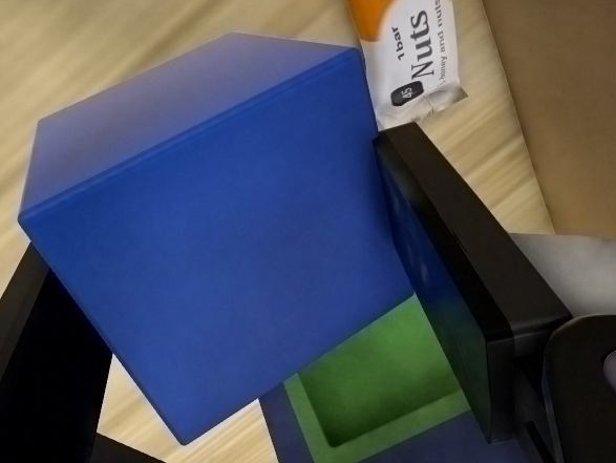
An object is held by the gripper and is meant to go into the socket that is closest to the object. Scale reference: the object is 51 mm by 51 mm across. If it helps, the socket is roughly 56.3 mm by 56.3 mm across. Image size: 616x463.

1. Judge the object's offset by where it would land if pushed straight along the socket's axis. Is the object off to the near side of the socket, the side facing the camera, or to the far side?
near

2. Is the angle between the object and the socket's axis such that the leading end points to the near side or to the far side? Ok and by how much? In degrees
3 degrees to the near side

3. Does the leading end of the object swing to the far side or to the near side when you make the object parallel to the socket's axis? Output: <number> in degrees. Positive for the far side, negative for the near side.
3

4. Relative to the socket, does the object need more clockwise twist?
Yes.

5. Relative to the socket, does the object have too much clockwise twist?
No.

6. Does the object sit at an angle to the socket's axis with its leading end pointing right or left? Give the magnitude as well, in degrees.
4 degrees right
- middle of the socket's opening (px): x=378, y=301
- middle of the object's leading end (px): x=252, y=288
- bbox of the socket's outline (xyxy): [254, 208, 560, 449]
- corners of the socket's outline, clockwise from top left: x=254, y=273, x=408, y=208, x=560, y=342, x=330, y=449
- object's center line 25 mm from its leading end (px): x=213, y=203
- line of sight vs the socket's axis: 39 degrees
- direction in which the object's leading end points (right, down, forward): [0.34, 0.83, 0.44]
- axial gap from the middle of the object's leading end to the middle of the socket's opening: 25.5 mm
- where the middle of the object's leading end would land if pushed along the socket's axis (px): x=277, y=353
